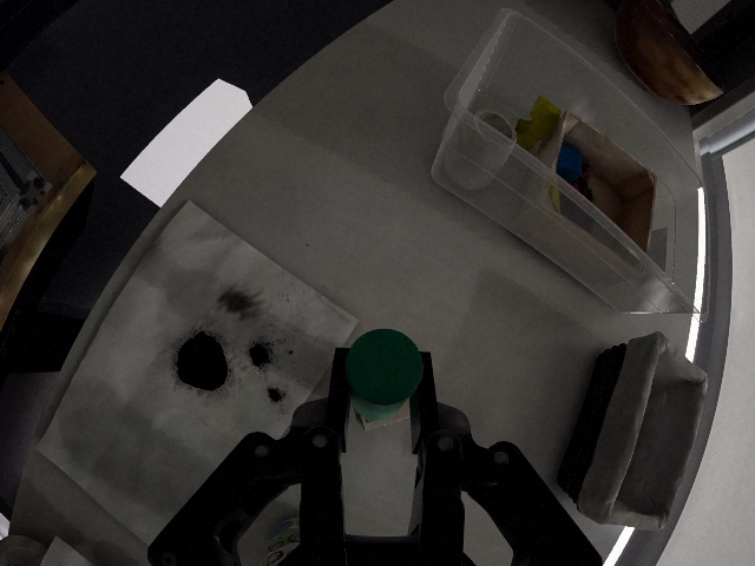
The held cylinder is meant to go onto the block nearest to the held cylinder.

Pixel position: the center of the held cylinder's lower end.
(376, 393)
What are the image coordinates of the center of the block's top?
(384, 398)
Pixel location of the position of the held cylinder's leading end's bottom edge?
(377, 420)
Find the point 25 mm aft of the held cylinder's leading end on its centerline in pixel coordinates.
(379, 385)
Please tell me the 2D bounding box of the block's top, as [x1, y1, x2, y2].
[350, 365, 416, 431]
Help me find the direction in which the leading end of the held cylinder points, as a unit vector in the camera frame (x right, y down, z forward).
[-0.05, 0.46, 0.89]
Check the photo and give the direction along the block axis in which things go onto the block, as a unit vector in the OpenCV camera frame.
[-0.21, 0.20, 0.96]
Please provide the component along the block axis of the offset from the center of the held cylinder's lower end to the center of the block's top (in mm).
5
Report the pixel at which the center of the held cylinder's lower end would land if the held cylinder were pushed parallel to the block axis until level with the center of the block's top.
(374, 392)
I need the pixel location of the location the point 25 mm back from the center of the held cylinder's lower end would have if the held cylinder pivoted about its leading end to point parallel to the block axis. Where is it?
(388, 399)
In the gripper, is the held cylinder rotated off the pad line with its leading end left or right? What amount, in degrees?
1° left
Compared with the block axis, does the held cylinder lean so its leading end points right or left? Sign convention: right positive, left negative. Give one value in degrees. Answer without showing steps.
+9
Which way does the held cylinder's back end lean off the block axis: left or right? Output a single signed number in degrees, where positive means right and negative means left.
-9
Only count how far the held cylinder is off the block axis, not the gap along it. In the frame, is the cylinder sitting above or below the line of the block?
Above
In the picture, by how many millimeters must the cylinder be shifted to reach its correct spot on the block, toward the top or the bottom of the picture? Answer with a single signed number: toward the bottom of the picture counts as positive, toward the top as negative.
+3 mm
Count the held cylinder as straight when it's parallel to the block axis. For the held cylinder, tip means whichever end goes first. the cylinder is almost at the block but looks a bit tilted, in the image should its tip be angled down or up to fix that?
its tip should be angled up.
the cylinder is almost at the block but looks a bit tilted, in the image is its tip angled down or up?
its tip is angled down.
